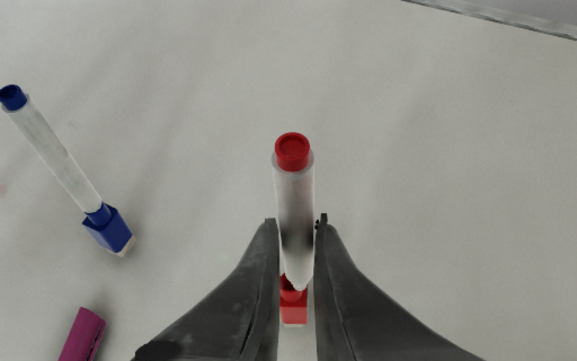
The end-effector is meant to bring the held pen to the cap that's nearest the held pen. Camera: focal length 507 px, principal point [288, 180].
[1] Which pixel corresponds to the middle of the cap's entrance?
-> [290, 281]
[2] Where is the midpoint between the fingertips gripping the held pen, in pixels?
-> [296, 209]
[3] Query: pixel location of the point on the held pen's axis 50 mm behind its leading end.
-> [296, 224]
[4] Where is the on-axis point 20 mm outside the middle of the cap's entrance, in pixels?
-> [287, 260]
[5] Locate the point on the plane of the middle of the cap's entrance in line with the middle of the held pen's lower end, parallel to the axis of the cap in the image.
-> [301, 303]
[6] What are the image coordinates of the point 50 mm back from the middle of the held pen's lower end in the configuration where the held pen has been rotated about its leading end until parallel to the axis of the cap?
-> [294, 221]
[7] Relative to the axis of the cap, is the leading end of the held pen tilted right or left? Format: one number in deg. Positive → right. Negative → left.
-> 0
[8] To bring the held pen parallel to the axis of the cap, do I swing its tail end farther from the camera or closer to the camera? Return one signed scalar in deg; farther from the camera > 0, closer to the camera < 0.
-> 1
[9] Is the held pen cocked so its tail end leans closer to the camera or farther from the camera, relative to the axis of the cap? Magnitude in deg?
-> closer, 1°
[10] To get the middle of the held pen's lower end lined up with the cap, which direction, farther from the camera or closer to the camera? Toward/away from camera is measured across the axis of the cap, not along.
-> farther
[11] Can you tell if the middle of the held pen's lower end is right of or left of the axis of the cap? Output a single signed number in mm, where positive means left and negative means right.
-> -3.5
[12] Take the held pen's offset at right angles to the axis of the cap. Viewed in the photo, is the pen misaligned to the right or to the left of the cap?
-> Right
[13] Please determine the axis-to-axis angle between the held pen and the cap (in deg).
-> 1°
